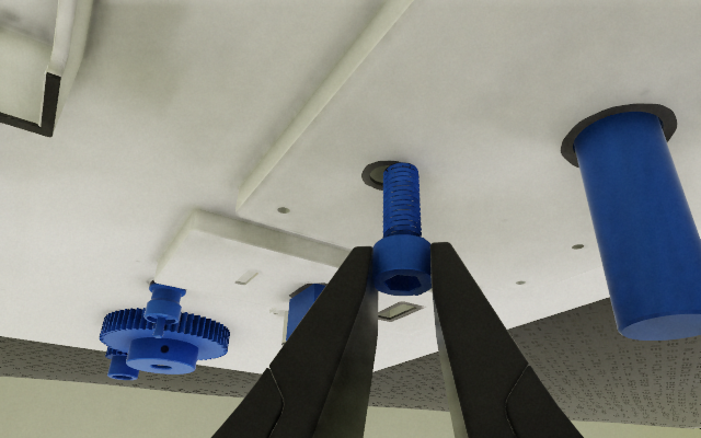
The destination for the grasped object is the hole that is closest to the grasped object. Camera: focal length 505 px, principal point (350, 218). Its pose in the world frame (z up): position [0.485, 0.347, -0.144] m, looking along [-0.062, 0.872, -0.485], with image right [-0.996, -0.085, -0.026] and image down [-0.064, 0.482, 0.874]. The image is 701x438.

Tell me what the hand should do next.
Swing the grasped object's tail end 4° away from the camera, pivoting on its leading end. Shift the grasped object 3 mm left and 2 mm away from the camera. Then guide it straight in.

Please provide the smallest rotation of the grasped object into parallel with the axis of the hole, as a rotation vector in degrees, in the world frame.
[-4, -1, 0]

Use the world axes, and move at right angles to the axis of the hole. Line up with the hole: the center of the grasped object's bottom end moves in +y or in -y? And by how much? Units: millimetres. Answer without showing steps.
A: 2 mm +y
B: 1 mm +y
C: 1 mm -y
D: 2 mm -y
A

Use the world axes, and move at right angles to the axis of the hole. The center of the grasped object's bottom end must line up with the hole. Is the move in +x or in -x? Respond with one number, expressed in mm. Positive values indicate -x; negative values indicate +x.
-3

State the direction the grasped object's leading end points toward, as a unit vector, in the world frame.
[-0.02, 0.07, -1.00]

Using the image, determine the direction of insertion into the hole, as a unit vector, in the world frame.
[0.00, 0.00, -1.00]
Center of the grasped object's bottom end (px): (400, 173)
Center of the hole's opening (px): (388, 176)
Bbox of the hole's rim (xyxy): [369, 165, 406, 186]
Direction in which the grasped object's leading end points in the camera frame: [0.04, -0.84, 0.54]

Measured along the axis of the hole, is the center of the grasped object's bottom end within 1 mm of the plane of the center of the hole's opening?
Yes
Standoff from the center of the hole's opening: 1 mm
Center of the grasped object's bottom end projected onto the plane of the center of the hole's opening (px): (400, 171)
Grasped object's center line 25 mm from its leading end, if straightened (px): (403, 272)
